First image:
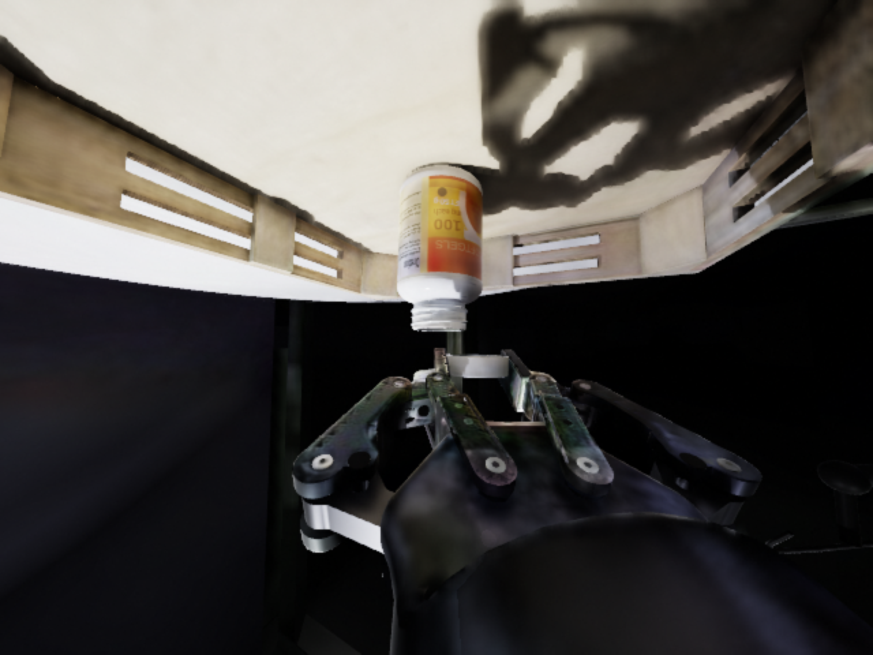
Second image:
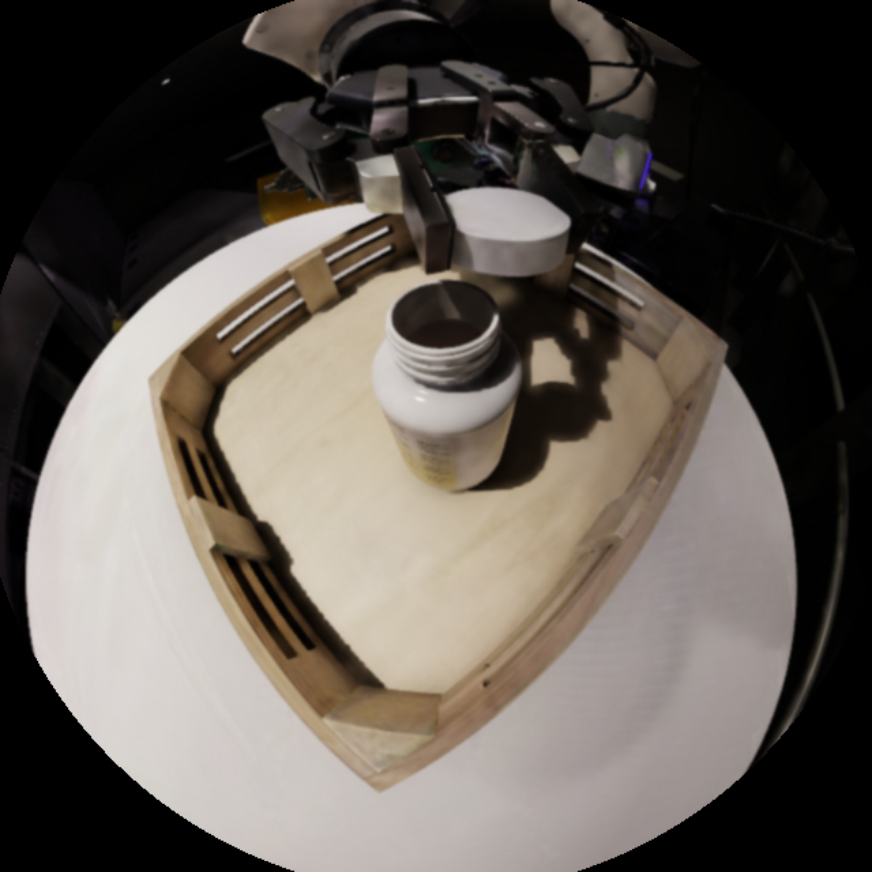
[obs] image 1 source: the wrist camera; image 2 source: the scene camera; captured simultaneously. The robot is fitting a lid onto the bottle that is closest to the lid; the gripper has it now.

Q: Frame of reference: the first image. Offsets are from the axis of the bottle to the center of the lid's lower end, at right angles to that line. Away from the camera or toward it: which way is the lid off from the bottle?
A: toward
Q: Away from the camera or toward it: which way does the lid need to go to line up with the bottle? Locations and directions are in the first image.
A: away
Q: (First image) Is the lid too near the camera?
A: Yes
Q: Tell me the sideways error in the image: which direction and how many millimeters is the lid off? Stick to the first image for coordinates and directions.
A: Right, 23.1 mm
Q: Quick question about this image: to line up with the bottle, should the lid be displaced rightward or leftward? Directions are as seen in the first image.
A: It should be displaced leftward.
